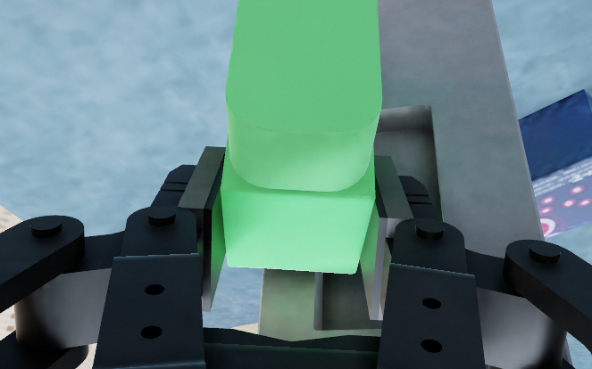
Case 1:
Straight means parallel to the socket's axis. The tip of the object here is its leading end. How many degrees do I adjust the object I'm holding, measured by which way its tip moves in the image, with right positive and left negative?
13.5°

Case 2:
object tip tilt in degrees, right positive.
-13.5

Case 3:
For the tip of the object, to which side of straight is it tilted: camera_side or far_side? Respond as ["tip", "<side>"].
["tip", "far_side"]

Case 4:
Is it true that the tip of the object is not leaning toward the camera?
Yes

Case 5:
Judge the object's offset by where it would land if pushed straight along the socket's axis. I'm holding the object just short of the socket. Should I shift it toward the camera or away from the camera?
I should shift it toward the camera.

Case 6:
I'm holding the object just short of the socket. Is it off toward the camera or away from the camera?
It's off away from the camera.

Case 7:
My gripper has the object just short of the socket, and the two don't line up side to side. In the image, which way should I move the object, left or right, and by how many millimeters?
Right, 17.4 mm

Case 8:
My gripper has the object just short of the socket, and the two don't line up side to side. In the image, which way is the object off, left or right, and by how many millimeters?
Left, 17.4 mm

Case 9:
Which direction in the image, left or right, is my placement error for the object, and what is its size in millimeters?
Left, 17.4 mm
